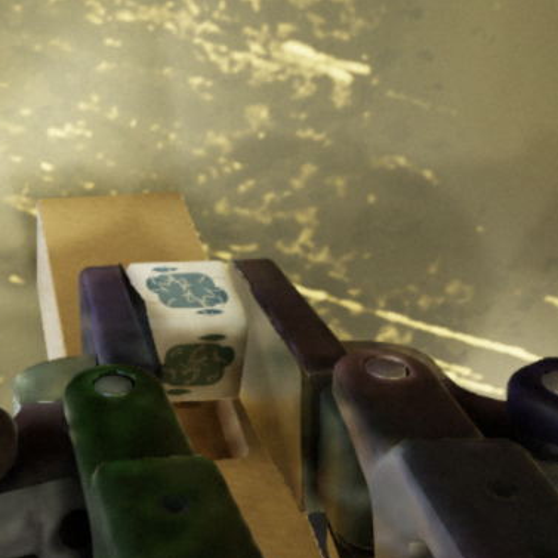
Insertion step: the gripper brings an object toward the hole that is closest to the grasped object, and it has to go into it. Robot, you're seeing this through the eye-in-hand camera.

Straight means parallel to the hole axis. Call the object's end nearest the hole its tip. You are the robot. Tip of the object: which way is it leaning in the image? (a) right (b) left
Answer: b
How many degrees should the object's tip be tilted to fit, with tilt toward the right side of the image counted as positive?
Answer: 2°
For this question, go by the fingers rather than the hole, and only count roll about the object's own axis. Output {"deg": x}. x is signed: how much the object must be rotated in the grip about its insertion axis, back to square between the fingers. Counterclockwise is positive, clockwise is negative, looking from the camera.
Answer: {"deg": -2}
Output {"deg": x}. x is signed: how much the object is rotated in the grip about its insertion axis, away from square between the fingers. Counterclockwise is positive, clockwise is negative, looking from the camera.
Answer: {"deg": 2}
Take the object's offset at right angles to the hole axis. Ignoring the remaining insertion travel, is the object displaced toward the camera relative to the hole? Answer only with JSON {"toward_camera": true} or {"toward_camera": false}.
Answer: {"toward_camera": false}
